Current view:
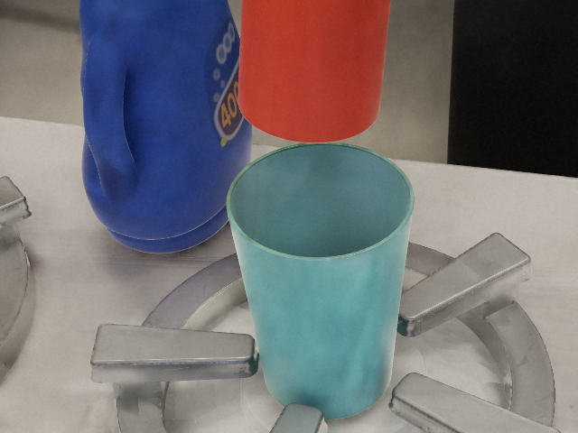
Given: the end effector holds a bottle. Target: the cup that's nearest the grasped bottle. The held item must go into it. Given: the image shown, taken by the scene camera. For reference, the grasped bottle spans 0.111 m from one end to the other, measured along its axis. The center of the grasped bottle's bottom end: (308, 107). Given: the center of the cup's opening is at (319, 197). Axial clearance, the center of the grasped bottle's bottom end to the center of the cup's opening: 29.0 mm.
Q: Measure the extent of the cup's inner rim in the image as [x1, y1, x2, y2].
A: [230, 144, 409, 256]

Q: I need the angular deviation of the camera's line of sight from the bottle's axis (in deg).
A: 59°

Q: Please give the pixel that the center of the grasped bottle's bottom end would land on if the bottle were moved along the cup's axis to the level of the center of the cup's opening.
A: (312, 198)

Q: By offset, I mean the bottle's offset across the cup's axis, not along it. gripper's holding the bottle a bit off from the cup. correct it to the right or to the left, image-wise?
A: to the right

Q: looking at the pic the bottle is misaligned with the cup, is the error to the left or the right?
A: to the left

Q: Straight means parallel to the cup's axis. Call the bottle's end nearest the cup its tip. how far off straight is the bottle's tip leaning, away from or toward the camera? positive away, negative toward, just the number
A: -4°

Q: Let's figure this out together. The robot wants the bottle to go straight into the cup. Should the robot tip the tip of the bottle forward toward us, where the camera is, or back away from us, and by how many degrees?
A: Back away from us, 4 degrees.

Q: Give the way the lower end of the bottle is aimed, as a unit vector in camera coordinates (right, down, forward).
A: [-0.05, 0.81, 0.59]

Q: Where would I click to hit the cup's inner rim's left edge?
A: (229, 200)

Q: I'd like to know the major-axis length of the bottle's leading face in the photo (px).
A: 142 px

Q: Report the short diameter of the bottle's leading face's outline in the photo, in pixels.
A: 72 px

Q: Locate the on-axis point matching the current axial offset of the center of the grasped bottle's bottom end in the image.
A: (316, 106)

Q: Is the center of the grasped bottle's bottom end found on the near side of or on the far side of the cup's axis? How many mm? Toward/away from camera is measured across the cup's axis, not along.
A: Near side, 0.4 mm
